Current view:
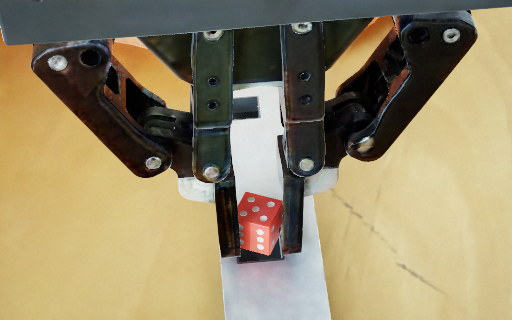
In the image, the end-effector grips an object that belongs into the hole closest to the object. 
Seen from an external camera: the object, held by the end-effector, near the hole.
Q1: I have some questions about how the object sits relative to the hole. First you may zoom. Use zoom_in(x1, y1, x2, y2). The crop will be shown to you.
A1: zoom_in(230, 200, 330, 300)
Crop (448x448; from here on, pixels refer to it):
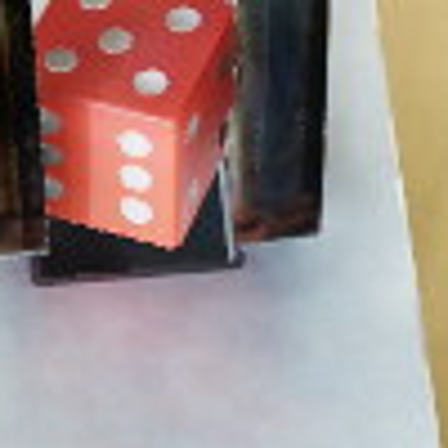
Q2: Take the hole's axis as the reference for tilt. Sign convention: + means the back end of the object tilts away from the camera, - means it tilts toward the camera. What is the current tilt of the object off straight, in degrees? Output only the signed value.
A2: +9
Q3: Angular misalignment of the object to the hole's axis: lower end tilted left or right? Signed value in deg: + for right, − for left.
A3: -1
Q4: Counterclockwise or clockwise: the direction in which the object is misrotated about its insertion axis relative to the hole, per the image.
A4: clockwise
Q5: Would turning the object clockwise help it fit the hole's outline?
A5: No.
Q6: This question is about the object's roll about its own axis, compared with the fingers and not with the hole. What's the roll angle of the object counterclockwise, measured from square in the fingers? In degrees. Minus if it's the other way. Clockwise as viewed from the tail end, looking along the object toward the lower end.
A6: -26
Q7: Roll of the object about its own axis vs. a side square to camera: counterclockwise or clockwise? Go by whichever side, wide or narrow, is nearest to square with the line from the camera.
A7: Clockwise
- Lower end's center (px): (124, 168)
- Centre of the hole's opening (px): (129, 190)
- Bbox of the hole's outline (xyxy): [26, 103, 235, 278]
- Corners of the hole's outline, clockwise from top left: (26, 120), (216, 103), (235, 261), (40, 278)
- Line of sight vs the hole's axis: 35 degrees
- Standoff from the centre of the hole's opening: 0.31 cm
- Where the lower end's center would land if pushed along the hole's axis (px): (125, 190)
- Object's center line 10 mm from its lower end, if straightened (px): (120, 93)
